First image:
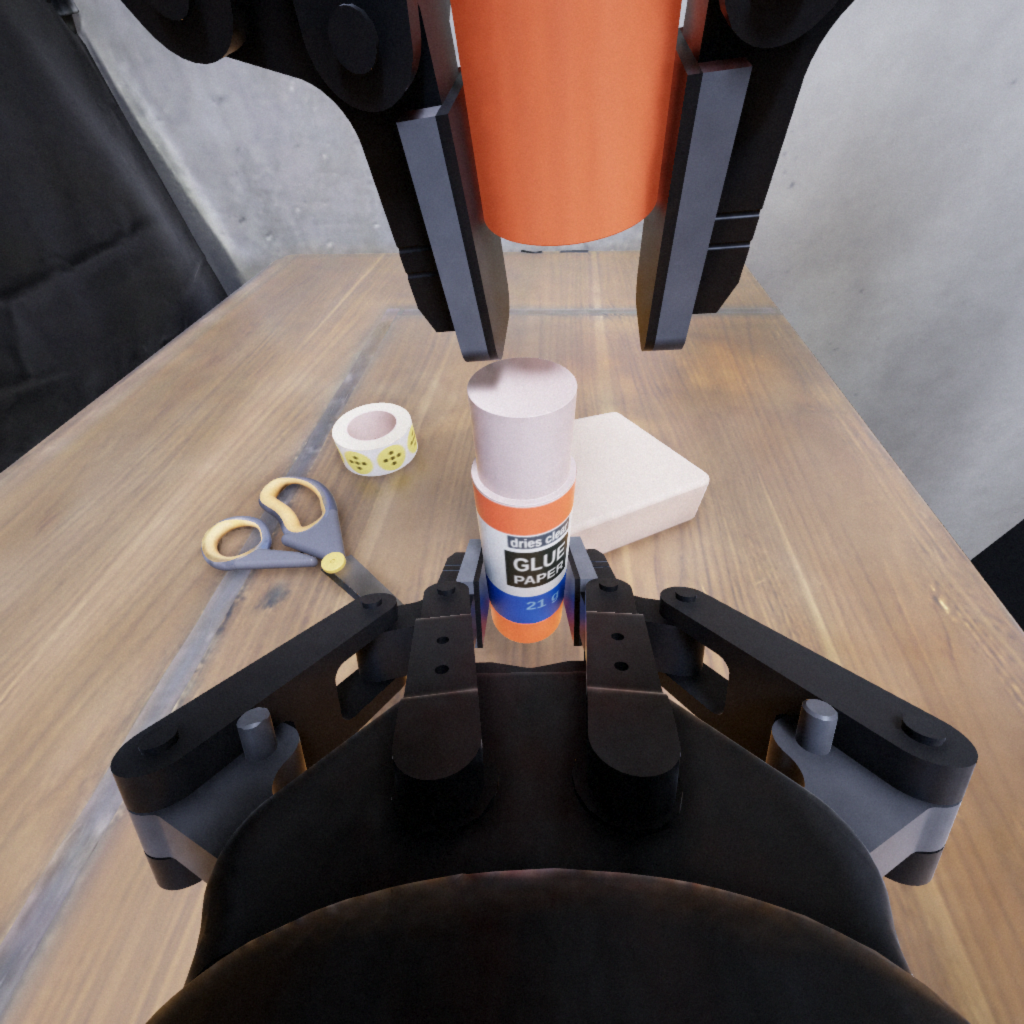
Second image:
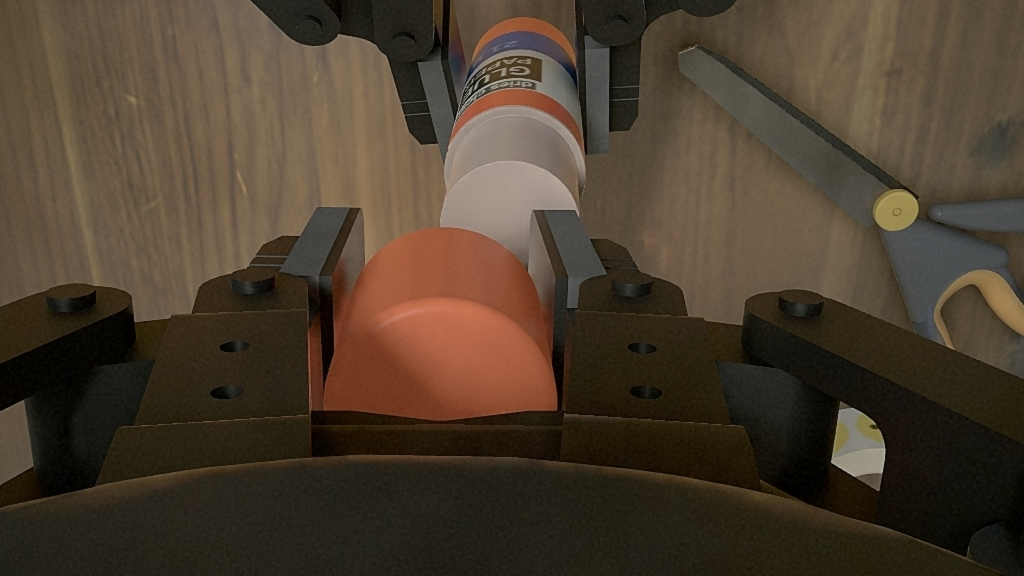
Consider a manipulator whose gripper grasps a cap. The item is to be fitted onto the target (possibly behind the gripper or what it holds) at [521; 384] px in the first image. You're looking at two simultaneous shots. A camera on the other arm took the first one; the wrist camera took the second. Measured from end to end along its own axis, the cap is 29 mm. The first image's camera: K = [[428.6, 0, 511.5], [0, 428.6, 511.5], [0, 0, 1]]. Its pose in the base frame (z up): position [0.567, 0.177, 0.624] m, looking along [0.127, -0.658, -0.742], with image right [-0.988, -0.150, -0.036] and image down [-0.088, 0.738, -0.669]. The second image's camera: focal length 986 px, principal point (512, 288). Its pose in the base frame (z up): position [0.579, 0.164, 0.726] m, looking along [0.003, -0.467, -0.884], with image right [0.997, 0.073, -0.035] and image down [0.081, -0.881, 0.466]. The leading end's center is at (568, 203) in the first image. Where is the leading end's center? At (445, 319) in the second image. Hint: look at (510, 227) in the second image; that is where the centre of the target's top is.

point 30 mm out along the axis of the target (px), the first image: (518, 221)
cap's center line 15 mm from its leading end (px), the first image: (565, 71)
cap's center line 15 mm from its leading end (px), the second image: (443, 362)
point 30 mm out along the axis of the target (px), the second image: (502, 314)
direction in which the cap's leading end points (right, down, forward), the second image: [-0.05, -0.33, 0.94]
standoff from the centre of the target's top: 32.4 mm
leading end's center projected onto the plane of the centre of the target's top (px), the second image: (463, 224)
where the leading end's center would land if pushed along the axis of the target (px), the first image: (558, 385)
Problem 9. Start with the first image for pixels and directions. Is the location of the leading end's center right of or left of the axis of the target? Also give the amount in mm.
7.9 mm right
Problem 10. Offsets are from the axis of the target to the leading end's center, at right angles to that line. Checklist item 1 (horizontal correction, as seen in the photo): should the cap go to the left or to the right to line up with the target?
Left
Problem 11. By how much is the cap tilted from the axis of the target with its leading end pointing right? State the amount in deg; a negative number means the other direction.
5
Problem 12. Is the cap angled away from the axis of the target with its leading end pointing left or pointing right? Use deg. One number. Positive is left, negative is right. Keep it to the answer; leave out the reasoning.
-5
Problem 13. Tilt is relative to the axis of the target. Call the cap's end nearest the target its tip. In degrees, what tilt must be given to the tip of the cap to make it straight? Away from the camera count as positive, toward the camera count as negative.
-8°
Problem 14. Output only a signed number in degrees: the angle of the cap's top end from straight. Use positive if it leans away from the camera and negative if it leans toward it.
-8
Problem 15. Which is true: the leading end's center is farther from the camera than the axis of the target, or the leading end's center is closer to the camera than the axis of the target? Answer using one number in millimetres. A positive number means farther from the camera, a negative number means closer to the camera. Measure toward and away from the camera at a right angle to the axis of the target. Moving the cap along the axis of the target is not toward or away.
-0.5
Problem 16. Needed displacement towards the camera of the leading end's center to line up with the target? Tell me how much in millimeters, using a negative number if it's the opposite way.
-0.5
